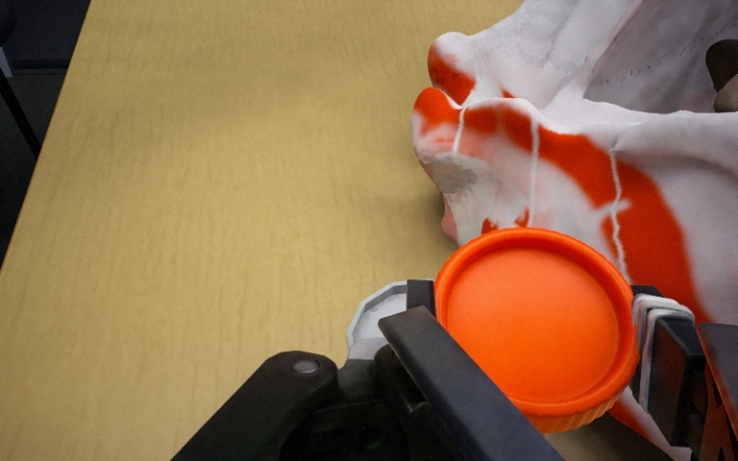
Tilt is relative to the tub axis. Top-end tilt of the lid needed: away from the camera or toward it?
The top end needs tilting 12° away from the camera.

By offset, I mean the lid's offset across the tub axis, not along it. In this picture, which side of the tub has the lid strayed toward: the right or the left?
It has strayed toward the right.

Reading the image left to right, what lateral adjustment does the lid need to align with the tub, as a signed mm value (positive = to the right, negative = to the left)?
-23.6 mm

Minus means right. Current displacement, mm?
-23.6 mm
